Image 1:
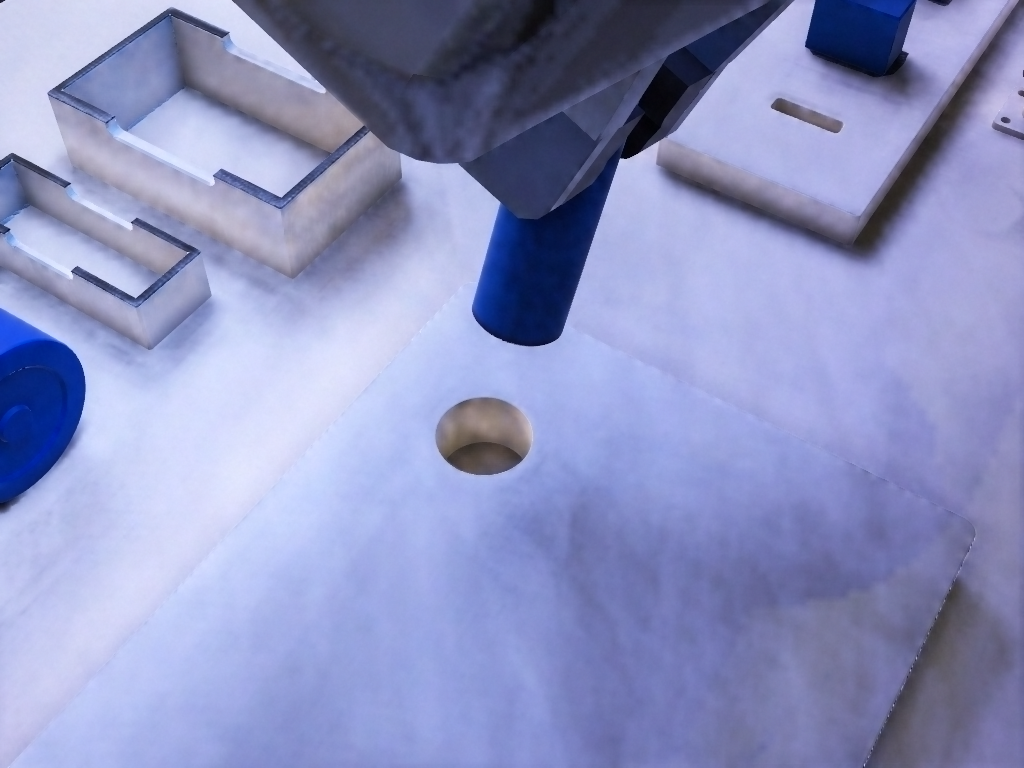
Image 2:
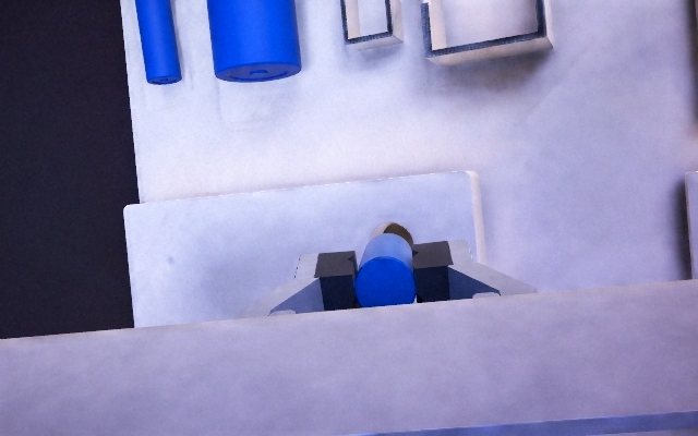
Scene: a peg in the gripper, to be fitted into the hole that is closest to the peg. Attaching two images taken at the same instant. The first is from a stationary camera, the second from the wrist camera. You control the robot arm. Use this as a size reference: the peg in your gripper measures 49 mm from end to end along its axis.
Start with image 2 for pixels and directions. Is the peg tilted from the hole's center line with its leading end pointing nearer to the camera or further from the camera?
further
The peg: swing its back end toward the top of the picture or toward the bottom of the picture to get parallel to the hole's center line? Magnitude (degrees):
up, 7.8 degrees
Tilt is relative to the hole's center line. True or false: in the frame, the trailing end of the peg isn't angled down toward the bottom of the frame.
False
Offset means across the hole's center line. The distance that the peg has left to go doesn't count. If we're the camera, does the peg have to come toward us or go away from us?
away from us
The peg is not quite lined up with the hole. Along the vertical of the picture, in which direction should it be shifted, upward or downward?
Upward
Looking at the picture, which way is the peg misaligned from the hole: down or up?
Down
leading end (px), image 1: (516, 319)
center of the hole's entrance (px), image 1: (484, 435)
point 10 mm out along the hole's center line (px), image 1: (483, 400)
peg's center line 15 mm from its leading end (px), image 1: (539, 243)
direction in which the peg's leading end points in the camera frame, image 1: [-0.24, 0.77, 0.59]
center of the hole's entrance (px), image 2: (390, 246)
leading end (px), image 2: (388, 257)
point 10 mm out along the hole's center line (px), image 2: (380, 249)
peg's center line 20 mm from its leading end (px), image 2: (387, 267)
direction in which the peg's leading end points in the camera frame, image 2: [0.07, -0.10, 0.99]
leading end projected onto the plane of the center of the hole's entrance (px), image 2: (411, 249)
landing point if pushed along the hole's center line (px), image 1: (514, 410)
